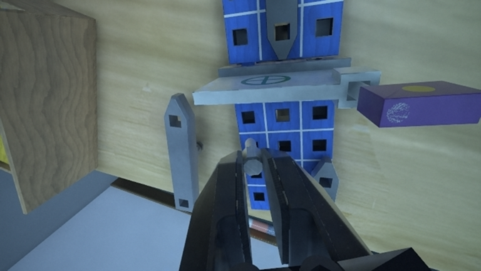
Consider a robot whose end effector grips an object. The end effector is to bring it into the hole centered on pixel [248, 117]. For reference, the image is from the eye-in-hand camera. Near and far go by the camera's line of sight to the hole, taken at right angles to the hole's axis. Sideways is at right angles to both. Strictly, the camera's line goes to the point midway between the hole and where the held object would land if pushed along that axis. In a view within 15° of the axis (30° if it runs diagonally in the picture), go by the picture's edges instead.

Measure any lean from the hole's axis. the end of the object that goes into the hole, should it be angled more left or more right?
right

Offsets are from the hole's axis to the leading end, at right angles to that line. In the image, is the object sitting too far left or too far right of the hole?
Right

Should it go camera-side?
Yes.

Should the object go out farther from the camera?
No
